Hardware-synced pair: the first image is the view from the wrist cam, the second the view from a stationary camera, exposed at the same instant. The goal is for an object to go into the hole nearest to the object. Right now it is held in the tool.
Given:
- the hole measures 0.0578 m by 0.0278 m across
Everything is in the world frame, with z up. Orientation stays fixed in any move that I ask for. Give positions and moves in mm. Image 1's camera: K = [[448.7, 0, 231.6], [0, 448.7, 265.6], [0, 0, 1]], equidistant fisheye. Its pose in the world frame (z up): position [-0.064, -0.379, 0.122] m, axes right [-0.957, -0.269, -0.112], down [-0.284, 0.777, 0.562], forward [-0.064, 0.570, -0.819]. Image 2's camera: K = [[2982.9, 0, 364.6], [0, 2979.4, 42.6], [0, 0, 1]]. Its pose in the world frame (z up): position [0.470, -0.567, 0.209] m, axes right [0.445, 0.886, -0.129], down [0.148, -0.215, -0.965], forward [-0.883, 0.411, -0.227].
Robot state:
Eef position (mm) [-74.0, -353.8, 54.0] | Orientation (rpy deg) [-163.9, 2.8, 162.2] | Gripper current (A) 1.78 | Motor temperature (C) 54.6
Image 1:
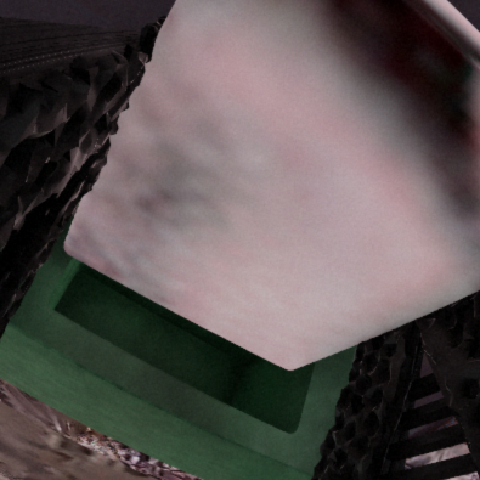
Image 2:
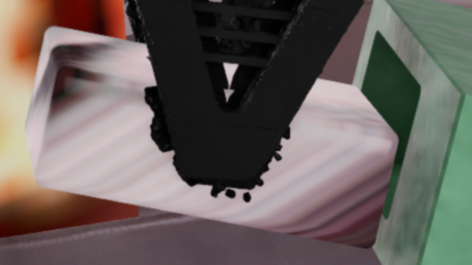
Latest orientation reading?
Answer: [-163.9, 2.8, 162.2]
